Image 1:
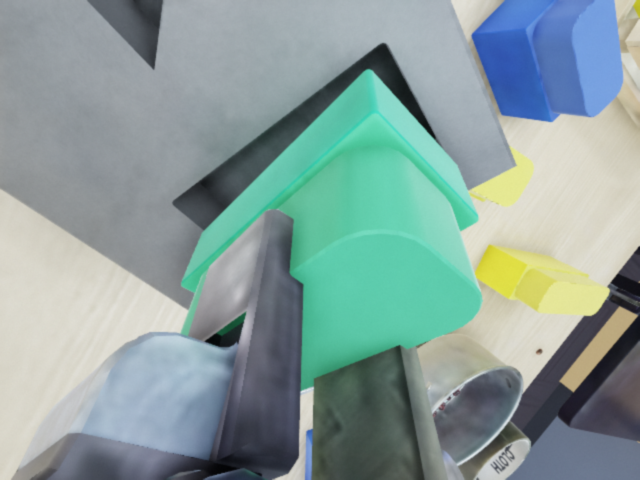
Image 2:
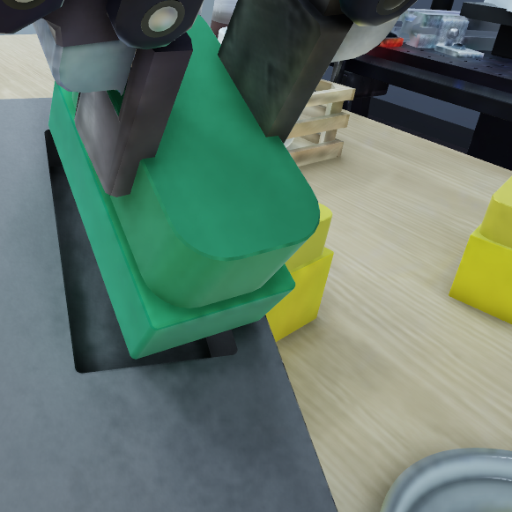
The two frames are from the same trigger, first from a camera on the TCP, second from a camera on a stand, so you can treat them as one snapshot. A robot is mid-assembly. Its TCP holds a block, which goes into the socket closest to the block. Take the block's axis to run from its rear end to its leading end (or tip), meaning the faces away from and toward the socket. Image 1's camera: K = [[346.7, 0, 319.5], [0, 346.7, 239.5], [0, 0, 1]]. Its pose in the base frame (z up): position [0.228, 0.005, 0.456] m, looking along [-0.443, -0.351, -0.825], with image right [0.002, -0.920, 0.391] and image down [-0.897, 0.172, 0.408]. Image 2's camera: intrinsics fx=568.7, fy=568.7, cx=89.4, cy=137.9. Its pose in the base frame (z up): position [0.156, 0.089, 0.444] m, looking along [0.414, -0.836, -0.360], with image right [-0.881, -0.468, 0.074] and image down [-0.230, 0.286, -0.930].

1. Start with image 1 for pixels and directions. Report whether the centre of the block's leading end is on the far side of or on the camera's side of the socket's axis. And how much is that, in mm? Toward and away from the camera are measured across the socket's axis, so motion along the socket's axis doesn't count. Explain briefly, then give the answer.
Image 1: leading end at (315, 204), socket at (306, 186)
Image 2: leading end at (145, 212), socket at (128, 227)
Let g be the gap along the axis, d the offset away from image 1's camera, and s the offset to the right in image 1
s ≈ 2.6 mm
In image 1 it looks 4.6 mm out along the axis: 0.52 g + 0.85 d - 0.02 s = 4.6
In image 2 it looks 4.5 mm out along the axis: 0.56 g - 0.21 d + 0.8 s = 4.5
Solving: g = 5.2 mm, d = 2.3 mm
Final answer: far side, 2.3 mm
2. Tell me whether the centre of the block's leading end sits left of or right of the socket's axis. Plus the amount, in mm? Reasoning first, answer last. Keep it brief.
Leading end at (315, 204), socket at (306, 186)
Gap along the axis ≈ 5.2 mm
Pushed straight in, it lands at (316, 193)
Its miss has a component of 9.9 px right
Scale that way ≈ 3.76 px/mm
Offset = 9.9 / 3.76 = 2.6 mm
Final answer: right, 2.6 mm
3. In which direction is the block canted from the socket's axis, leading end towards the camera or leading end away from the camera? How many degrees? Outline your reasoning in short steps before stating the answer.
If it were straight, the block would be seen about 35° from end-on
It's seen about 39° from end-on
Its rear end leans 39 - 35 = 4° away from the camera, so its leading end points towards the camera
Final answer: towards, 4 degrees
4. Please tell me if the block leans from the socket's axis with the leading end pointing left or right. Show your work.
Leading end at (315, 204)
30 mm back along its center line: (307, 301)
If it were straight, that would be at (313, 294)
The difference has a component of 6.5 px left
At about 5.18 px/mm, that's 6.5 / 5.18 = 1.3 mm
Its rear end leans asin(1.3 / 30) = 2° that way, so its leading end points right
Final answer: right
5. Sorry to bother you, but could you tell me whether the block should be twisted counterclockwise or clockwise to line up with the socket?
Clockwise
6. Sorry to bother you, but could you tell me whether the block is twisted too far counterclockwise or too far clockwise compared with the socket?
Counterclockwise
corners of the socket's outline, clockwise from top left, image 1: (170, 202), (385, 39), (453, 167), (258, 275)
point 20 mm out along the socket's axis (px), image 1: (303, 234)
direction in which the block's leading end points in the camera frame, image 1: [0.05, -0.70, 0.71]
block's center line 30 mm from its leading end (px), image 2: (179, 137)
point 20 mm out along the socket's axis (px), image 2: (142, 177)
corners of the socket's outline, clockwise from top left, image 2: (43, 129), (165, 124), (239, 354), (75, 373)
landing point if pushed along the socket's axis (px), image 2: (141, 223)
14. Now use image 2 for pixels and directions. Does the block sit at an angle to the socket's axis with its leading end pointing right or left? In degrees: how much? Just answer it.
left, 4 degrees
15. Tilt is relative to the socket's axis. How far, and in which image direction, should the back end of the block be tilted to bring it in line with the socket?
4° to the left
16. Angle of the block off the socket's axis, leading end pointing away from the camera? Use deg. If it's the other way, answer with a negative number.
3
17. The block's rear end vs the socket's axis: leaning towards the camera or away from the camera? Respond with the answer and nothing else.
towards
